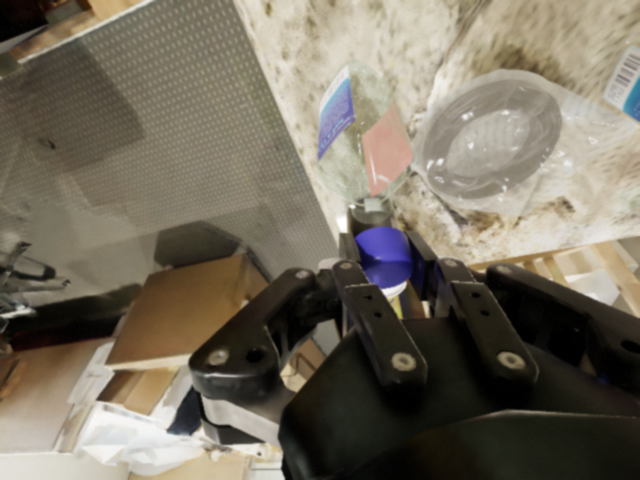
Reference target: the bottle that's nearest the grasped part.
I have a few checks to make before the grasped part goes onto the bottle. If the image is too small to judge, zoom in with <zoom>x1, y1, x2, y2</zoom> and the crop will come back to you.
<zoom>290, 150, 450, 310</zoom>
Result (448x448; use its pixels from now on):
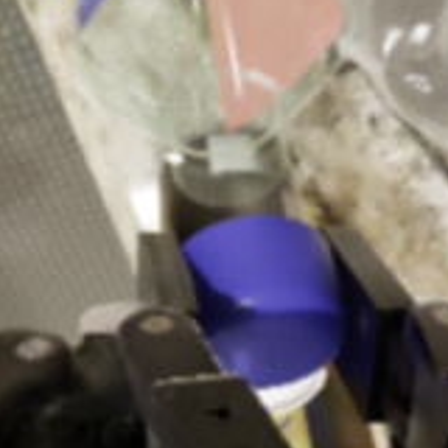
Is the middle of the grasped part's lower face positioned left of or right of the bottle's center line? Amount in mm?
0.6 mm right
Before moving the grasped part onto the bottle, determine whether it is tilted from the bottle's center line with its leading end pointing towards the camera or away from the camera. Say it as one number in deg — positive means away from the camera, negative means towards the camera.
-3
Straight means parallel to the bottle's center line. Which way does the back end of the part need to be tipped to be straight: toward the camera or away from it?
The back end needs to be tipped toward the camera.
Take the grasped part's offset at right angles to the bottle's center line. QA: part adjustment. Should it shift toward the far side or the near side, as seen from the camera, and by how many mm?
Far side, 2.1 mm
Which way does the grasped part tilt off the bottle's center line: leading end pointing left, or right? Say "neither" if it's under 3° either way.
neither
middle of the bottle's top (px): [230, 166]
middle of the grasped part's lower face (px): [248, 267]
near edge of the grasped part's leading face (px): [240, 215]
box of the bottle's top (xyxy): [172, 120, 288, 207]
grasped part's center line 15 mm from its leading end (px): [260, 331]
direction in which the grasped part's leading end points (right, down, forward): [-0.02, -0.76, 0.64]
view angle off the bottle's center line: 42°
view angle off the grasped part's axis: 52°
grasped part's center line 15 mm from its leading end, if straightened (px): [257, 329]
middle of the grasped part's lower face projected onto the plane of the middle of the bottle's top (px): [231, 158]
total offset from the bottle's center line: 2.2 mm
